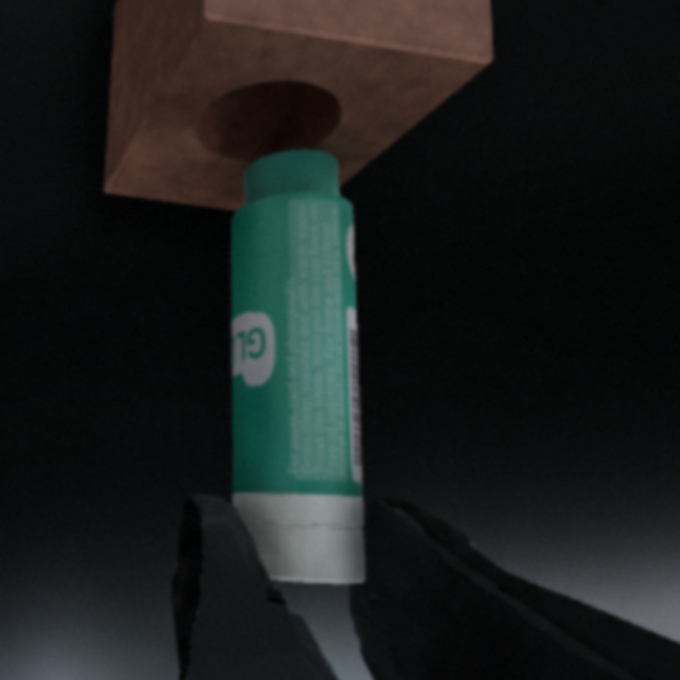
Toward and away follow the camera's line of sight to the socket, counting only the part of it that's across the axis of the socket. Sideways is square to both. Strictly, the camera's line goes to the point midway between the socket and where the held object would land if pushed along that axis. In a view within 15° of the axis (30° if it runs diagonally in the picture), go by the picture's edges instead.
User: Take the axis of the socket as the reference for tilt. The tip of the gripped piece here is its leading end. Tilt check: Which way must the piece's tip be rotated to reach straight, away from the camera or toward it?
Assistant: The tip must be rotated 3.7° away from the camera.
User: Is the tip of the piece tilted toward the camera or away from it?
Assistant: toward
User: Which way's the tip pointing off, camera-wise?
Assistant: Toward the camera.
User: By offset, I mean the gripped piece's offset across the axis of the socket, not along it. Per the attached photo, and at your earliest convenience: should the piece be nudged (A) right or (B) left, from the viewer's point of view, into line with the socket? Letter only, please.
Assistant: B
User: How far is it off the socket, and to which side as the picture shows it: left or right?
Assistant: 3.7 mm to the right
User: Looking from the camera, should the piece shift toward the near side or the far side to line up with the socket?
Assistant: Near side
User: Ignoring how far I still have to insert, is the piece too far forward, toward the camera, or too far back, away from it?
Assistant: It's too far back.
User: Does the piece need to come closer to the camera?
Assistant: Yes.
